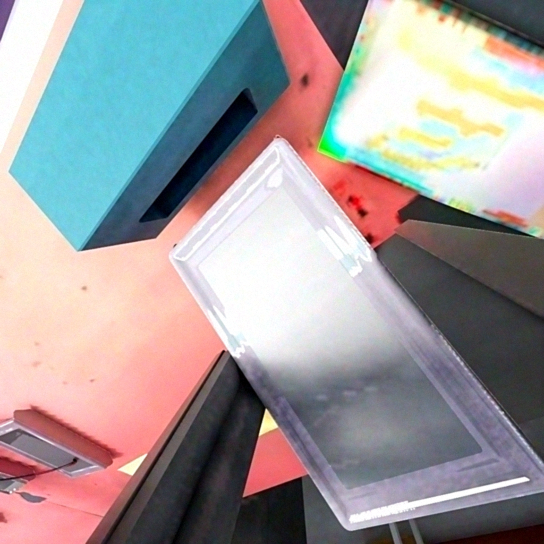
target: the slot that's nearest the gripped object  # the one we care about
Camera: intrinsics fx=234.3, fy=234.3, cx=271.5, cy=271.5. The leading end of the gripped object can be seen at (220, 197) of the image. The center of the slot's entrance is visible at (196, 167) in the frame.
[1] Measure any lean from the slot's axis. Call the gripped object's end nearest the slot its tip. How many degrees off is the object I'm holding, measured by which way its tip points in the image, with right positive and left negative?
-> 4°
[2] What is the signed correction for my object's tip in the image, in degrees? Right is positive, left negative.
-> -4°
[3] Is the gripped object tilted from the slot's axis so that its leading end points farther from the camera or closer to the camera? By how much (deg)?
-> Farther, 10°
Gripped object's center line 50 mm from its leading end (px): (302, 312)
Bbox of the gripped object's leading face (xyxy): [170, 132, 280, 245]
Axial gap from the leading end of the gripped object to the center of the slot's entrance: 13.5 mm
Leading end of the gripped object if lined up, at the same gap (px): (221, 196)
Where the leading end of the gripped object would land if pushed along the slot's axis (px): (196, 167)
